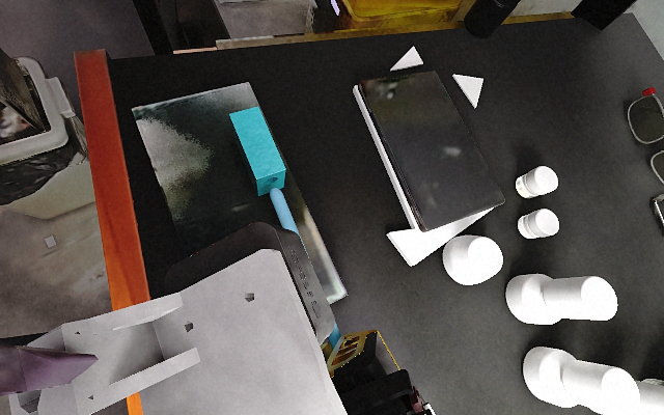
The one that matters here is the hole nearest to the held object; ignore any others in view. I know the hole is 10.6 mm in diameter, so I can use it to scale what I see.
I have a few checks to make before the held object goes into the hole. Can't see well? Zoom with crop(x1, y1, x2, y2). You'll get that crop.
crop(240, 130, 350, 240)
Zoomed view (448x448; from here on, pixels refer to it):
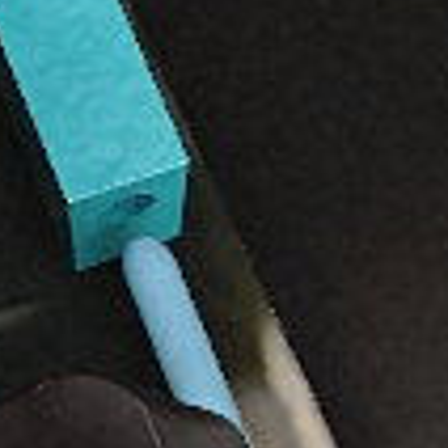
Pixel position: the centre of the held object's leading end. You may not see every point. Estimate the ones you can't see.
[141, 247]
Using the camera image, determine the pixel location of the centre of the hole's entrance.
[126, 208]
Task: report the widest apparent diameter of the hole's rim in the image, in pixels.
62 px
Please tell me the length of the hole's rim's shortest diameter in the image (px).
21 px
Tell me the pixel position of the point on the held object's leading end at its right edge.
[162, 238]
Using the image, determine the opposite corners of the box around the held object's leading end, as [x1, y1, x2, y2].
[119, 235, 162, 258]
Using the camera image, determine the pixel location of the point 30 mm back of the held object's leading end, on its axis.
[203, 399]
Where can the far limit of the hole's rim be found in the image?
[130, 218]
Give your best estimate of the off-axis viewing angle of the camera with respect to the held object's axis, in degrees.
65°
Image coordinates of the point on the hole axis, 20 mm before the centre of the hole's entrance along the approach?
[170, 312]
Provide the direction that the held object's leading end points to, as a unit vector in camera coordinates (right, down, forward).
[-0.40, -0.86, 0.31]
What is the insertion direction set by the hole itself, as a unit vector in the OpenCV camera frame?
[-0.41, -0.89, 0.18]
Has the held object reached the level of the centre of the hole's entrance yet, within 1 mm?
no
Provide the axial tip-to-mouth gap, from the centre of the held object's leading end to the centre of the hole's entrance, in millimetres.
6.6 mm
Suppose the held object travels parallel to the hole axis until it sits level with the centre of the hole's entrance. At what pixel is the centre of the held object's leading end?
[126, 213]
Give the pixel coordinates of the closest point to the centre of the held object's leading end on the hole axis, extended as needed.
[140, 242]
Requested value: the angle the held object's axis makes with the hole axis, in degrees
7°
